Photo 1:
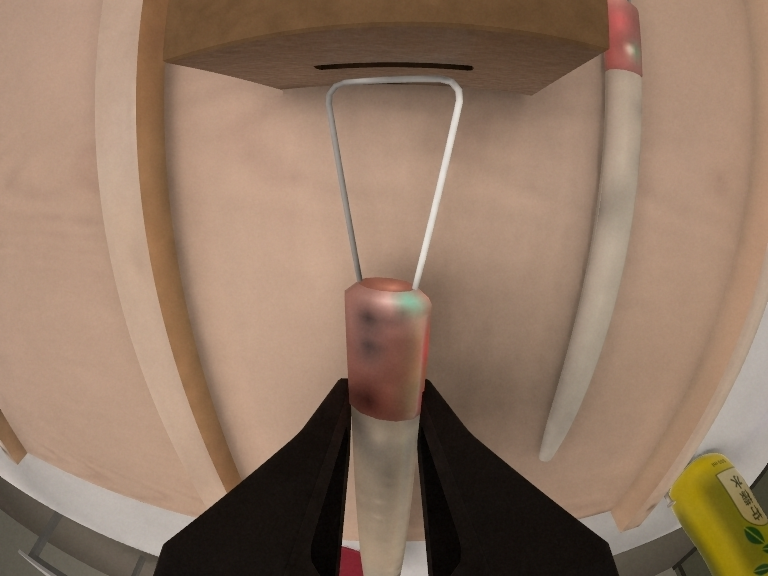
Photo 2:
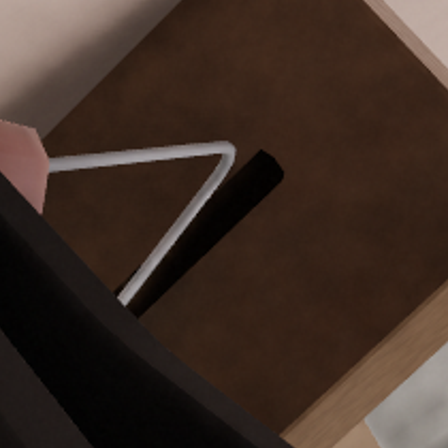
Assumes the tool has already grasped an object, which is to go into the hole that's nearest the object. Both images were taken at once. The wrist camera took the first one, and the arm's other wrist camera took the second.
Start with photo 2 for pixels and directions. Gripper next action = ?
Roll the object 8° clockwise, as seen from its rear end. Then guide it straight in.
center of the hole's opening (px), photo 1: (391, 64)
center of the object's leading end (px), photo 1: (390, 76)
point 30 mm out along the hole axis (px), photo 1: (387, 196)
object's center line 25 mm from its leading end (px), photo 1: (389, 184)
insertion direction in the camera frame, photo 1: [0.03, -0.92, -0.39]
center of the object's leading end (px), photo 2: (167, 245)
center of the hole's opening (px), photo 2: (178, 254)
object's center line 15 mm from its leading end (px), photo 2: (120, 239)
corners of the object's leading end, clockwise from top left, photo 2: (229, 155), (237, 163), (107, 332), (99, 325)
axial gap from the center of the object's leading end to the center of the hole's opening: 2 mm
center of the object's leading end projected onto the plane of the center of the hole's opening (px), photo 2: (174, 246)
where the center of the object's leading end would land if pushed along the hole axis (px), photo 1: (391, 66)
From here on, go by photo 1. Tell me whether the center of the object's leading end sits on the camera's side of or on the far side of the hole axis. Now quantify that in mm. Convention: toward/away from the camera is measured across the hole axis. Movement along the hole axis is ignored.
1 mm to the far side
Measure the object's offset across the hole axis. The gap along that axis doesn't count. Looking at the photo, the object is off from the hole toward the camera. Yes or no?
No
